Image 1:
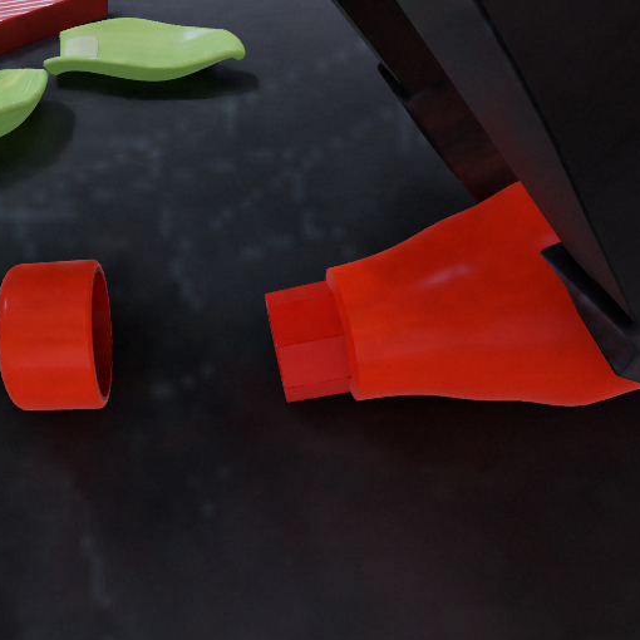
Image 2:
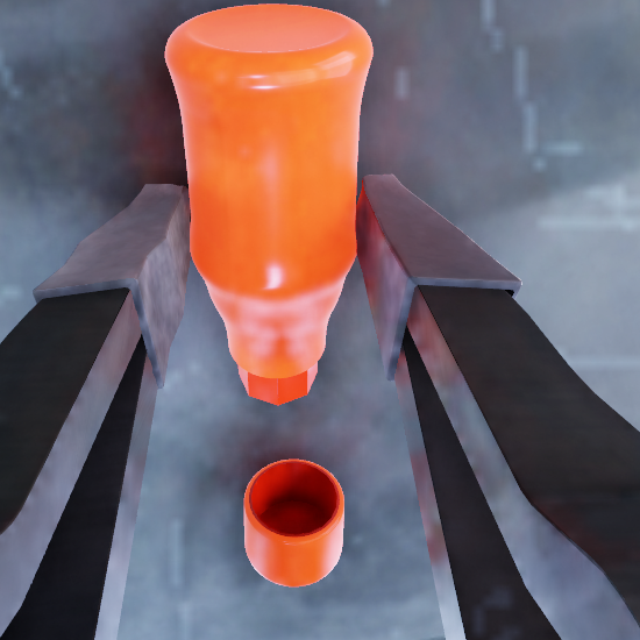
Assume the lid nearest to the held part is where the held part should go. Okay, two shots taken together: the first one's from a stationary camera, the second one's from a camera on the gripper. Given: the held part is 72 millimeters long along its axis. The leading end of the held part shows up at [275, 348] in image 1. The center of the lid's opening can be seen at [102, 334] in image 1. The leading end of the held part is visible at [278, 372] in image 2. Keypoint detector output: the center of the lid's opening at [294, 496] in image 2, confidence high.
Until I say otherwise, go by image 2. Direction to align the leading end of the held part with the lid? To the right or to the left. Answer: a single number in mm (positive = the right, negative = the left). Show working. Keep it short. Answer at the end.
Leading end at [278, 372], lid at [294, 496]
Gap along the axis ≈ 23.9 mm
Pushed straight in, it lands at [277, 468]
Its miss has a component of 17.1 px to the left
Scale that way ≈ 4.82 px/mm
Offset = 17.1 / 4.82 = 3.5 mm
Answer: 3.5
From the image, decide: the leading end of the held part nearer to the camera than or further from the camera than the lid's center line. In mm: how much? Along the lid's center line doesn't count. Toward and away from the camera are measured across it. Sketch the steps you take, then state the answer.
Image 2: leading end at [278, 372], lid at [294, 496]
Image 1: leading end at [275, 348], lid at [102, 334]
Let g be the gap along the axis, d the offset away from image 2's camera, and s the offset to the right in image 2
s ≈ -3.5 mm
In image 2 it looks 21.7 mm out along the axis: 0.69 g + 0.72 d + 0.01 s = 21.7
In image 1 it looks 24.7 mm out along the axis: 0.99 g + 0.1 d - 0.11 s = 24.7
Solving: g = 23.8 mm, d = 7.4 mm
Answer: 7.4 mm further
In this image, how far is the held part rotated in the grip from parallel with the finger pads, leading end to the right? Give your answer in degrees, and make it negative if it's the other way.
-1
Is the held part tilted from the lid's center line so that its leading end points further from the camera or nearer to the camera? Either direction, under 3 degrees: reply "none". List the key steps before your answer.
If it were straight, the held part would be seen about 53° from end-on
It's seen about 41° from end-on
Its rear end leans 53 - 41 = 12° nearer to the camera, so its leading end points further from the camera
Answer: further
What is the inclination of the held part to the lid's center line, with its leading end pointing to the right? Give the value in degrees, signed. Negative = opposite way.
1
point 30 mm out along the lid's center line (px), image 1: [332, 323]
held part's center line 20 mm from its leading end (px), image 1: [427, 316]
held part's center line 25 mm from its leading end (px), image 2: [275, 275]
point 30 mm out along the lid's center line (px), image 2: [296, 369]
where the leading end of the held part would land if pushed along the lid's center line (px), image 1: [110, 354]
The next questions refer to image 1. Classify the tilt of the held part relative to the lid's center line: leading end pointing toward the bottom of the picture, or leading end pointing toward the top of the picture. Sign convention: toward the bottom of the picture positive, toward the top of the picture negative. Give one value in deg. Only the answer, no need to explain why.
10
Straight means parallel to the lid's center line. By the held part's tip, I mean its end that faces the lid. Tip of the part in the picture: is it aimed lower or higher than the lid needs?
lower
